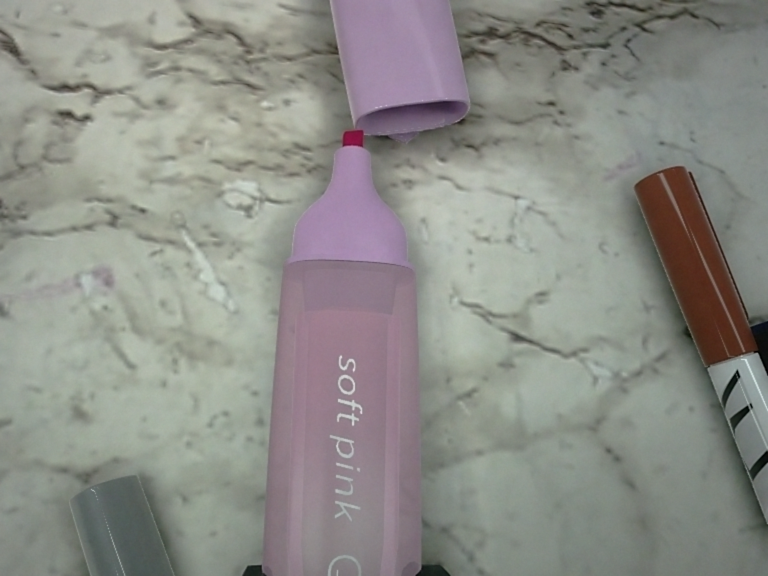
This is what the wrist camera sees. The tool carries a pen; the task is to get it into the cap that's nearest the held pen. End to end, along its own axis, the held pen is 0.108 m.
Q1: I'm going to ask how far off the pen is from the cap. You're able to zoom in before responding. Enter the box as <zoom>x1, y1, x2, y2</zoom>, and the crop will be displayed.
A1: <zoom>210, 0, 630, 420</zoom>
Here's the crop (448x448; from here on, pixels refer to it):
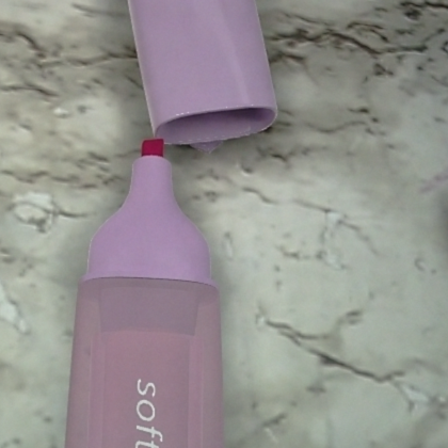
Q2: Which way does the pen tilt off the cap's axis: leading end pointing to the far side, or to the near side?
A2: Far side
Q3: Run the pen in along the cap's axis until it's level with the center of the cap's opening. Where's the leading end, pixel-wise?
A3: (152, 135)
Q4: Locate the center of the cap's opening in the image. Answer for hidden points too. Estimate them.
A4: (216, 126)
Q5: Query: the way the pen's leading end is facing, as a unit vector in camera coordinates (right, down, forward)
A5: [0.01, -0.94, 0.35]
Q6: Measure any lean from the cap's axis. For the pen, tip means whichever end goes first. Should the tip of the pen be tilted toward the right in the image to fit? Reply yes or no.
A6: no
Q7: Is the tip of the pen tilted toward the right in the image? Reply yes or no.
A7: yes
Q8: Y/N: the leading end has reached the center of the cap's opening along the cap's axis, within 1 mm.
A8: Yes
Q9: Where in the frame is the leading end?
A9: (152, 137)
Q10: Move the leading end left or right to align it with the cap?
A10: Right
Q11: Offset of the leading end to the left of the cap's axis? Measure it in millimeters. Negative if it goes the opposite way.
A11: 12
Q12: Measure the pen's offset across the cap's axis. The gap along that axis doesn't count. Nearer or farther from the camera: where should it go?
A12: farther
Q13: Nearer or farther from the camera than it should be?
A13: nearer
